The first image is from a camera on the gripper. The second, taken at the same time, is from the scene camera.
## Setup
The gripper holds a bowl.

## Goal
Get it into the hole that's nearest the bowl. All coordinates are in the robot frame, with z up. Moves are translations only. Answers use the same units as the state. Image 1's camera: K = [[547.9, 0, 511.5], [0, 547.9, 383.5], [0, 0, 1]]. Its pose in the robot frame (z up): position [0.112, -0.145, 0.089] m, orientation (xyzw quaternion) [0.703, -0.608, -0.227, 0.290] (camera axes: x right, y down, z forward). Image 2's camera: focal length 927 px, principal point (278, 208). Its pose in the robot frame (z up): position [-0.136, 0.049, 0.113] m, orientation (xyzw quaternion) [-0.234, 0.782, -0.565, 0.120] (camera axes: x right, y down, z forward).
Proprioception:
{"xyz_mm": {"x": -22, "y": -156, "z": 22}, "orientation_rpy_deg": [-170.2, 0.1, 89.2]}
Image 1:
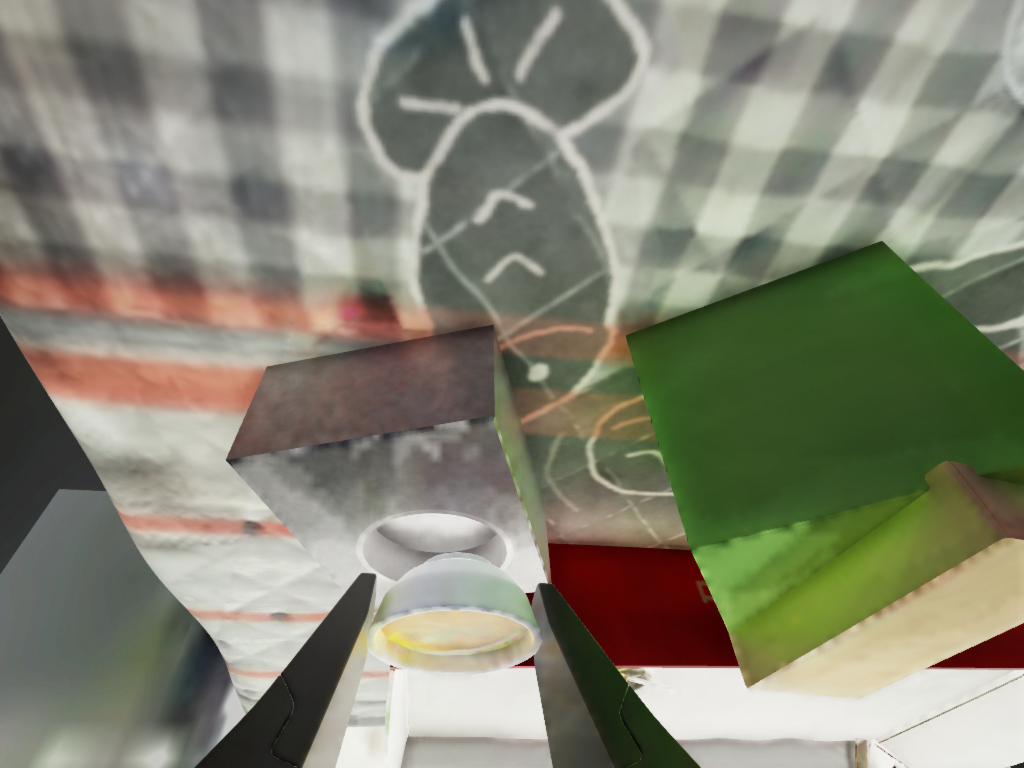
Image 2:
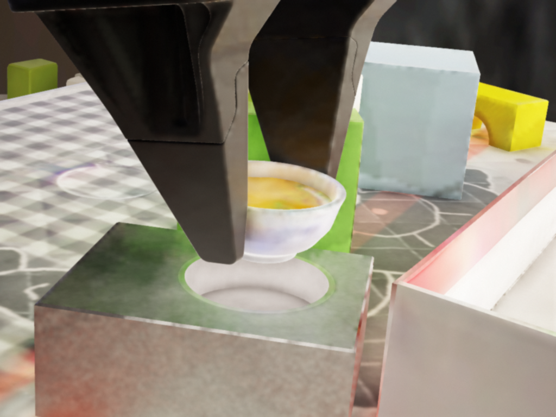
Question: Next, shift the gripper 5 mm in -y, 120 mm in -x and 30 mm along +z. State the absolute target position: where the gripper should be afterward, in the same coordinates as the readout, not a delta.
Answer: {"x": -142, "y": -161, "z": 52}
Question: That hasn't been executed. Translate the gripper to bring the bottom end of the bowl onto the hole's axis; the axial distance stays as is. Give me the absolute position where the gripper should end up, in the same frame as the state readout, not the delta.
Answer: {"x": -25, "y": -150, "z": 22}
